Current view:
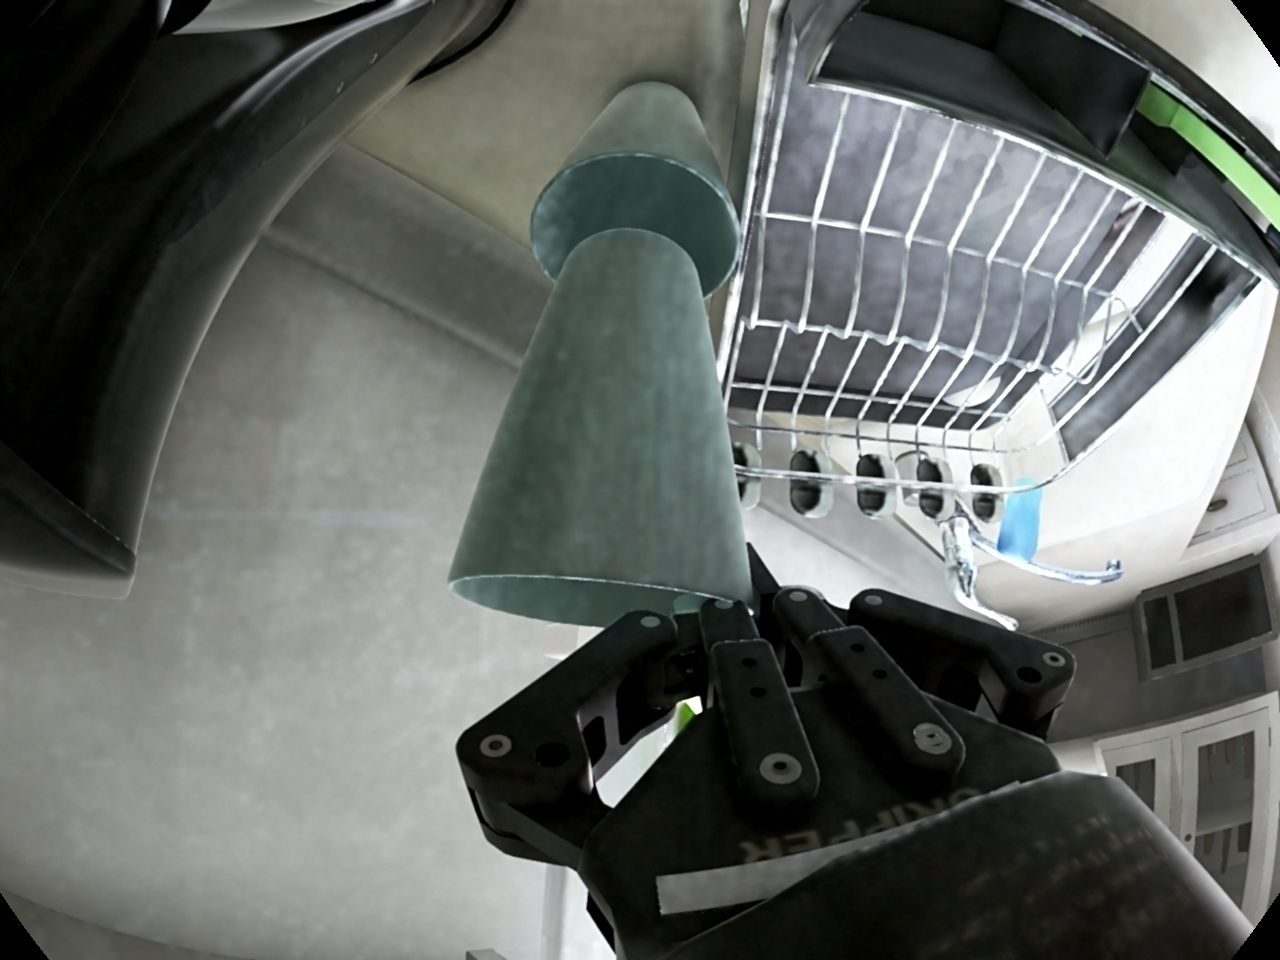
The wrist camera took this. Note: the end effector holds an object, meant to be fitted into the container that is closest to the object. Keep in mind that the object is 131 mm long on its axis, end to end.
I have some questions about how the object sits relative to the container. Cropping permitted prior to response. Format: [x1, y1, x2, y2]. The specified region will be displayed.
[380, 60, 1080, 760]
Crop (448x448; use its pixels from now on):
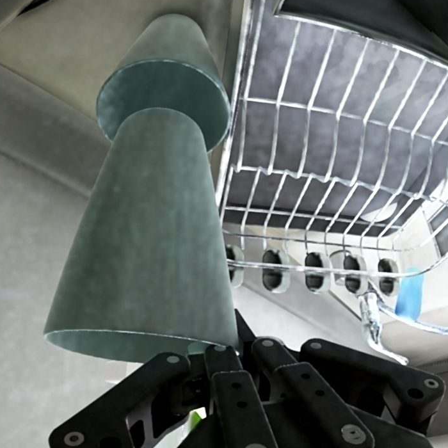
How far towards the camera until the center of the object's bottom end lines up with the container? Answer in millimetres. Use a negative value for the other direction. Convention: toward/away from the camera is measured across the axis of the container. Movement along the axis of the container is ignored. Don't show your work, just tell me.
+4.3
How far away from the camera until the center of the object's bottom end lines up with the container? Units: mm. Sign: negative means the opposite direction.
-4.3
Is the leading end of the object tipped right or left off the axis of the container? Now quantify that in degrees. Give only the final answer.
left, 1°
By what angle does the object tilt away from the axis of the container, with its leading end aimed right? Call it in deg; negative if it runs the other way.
-1
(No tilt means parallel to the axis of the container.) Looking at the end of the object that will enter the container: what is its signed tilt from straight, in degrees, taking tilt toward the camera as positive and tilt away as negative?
4°
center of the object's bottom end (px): [160, 137]
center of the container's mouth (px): [162, 117]
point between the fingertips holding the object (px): [219, 327]
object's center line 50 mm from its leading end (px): [153, 201]
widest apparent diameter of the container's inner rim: 130 px
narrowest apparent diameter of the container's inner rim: 100 px
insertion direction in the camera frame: [0.08, -0.89, 0.45]
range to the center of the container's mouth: 22.6 cm
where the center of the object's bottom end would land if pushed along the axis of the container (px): [162, 122]
